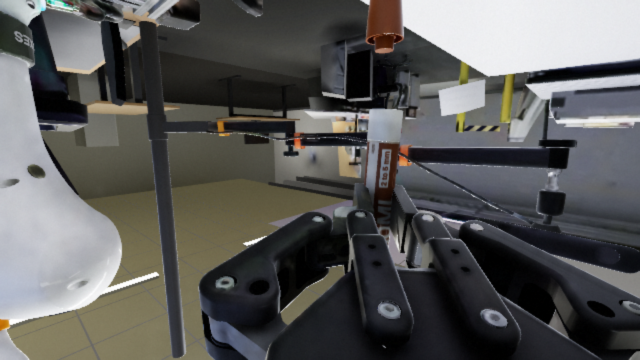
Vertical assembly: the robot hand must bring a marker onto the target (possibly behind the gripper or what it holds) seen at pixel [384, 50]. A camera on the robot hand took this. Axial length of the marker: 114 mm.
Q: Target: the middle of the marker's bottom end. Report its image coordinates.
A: (386, 109)
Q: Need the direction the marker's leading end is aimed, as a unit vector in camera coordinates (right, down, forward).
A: [0.05, -0.98, -0.19]
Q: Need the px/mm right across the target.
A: 2.0
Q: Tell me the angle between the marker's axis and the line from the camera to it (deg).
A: 87
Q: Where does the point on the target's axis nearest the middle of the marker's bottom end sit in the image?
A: (382, 108)
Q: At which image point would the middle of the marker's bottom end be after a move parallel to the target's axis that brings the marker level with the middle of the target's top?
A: (387, 54)
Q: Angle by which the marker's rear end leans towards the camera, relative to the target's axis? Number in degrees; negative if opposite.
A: -1
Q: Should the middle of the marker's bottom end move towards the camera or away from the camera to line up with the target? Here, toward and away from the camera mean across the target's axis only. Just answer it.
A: towards
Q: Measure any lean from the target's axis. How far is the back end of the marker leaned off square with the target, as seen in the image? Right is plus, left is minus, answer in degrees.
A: -4°
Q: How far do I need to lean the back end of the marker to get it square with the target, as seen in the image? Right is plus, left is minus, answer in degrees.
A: 4°
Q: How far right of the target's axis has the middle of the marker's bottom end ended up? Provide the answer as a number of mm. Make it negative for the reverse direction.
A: +1.9
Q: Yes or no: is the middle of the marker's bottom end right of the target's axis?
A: yes
